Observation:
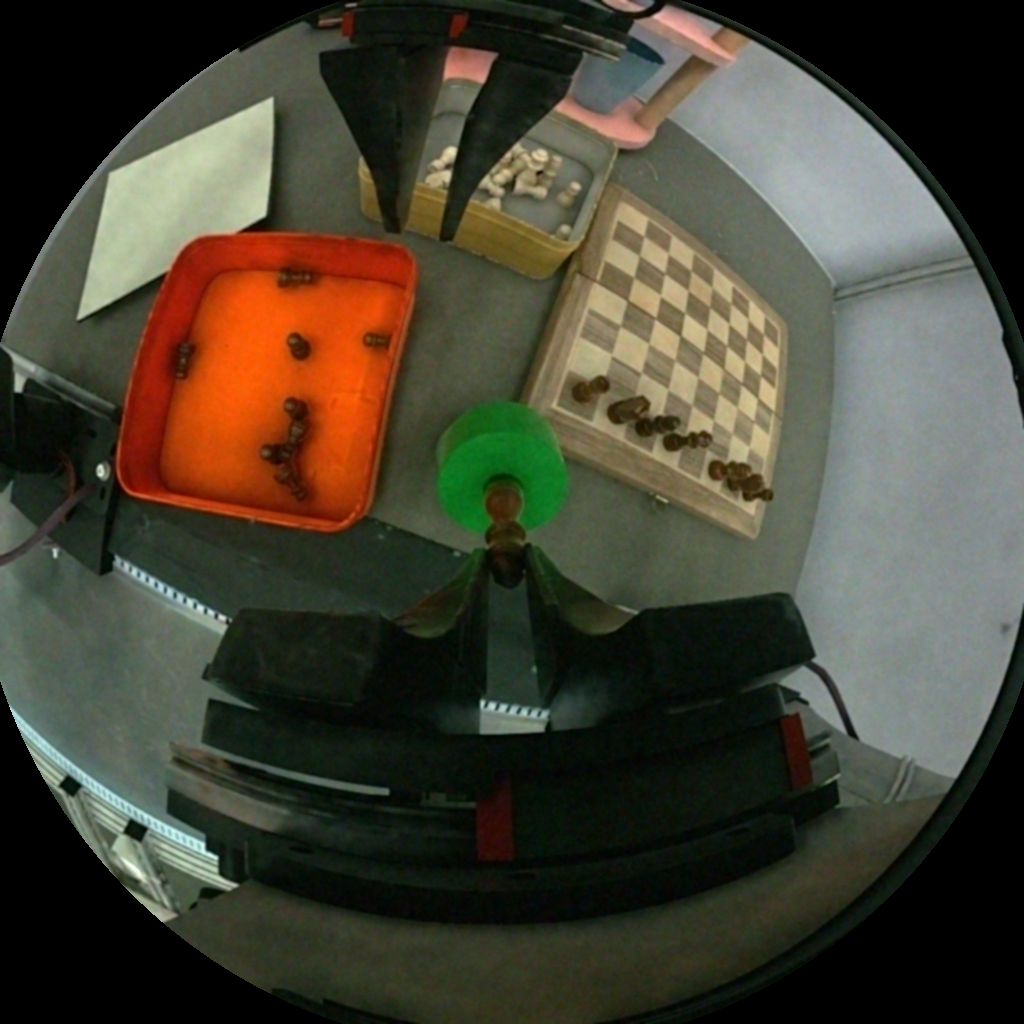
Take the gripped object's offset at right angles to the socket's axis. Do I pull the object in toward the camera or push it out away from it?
Push it out away from the camera, 8.7 mm.
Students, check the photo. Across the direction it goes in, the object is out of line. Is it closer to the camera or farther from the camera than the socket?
Closer
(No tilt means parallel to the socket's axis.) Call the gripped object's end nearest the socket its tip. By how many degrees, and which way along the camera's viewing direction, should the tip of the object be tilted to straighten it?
4° toward the camera
